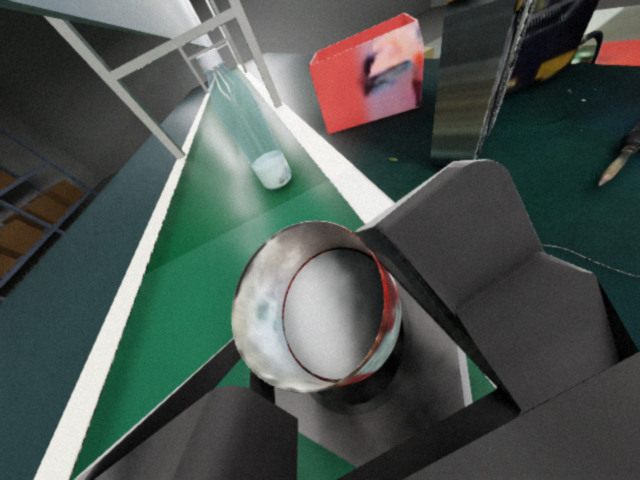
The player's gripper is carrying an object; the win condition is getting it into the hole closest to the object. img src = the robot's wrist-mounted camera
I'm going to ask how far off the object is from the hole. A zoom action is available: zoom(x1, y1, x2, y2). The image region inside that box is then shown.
zoom(180, 150, 500, 470)
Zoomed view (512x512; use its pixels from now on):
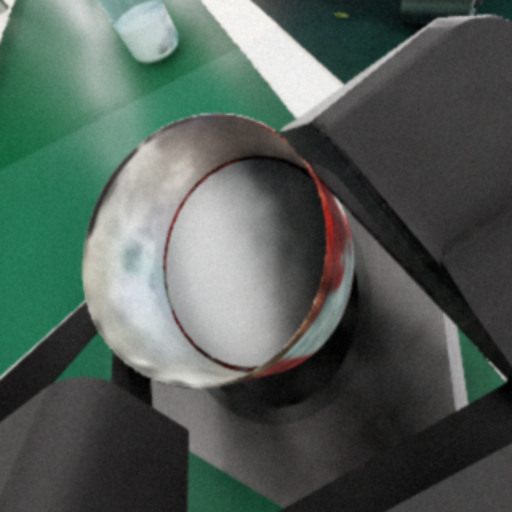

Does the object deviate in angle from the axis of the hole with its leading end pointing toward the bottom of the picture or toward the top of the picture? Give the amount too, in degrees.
1 degree up

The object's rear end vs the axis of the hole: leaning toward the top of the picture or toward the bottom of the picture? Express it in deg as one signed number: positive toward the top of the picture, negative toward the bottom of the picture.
-1

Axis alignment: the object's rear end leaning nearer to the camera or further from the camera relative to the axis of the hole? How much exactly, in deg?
7 degrees nearer

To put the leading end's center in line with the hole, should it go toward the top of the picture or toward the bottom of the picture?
down

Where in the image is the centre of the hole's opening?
(256, 282)

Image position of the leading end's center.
(244, 248)

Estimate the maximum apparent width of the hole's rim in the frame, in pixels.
218

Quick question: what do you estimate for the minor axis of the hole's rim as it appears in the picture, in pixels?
173

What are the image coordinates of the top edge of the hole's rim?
(282, 189)

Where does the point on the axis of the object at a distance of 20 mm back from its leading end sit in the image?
(219, 238)

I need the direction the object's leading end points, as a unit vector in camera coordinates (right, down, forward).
[0.52, 0.43, 0.74]

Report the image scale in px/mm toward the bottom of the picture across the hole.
2.5

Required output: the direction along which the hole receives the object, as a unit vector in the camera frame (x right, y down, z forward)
[0.61, 0.45, 0.65]

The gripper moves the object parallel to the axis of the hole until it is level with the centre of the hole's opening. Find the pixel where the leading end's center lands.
(265, 257)
